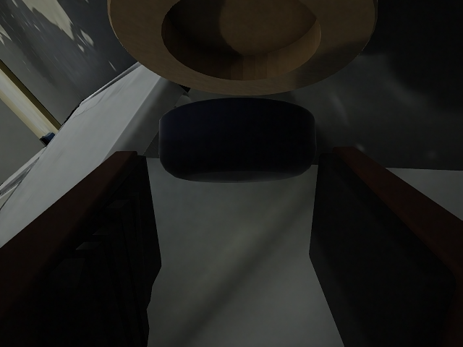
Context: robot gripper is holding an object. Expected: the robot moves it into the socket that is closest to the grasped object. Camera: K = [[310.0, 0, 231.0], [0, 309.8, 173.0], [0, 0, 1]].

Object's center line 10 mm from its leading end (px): [237, 167]
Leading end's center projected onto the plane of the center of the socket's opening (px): [239, 48]

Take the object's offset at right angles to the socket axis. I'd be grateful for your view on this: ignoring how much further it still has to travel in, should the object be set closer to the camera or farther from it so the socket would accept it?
closer
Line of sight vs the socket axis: 57°
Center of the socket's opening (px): [240, 44]
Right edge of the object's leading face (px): [312, 122]

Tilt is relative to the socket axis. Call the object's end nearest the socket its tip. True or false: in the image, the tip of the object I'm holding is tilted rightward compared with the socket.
False

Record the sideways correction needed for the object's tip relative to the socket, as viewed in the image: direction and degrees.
Right, 3°
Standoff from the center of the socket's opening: 18.2 mm
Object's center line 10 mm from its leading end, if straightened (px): [234, 167]

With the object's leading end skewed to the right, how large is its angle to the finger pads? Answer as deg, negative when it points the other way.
0
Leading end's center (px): [236, 123]

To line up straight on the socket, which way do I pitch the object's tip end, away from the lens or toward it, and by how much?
Away from the lens, 3°

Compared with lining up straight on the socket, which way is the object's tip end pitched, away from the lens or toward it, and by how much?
Toward the lens, 3°
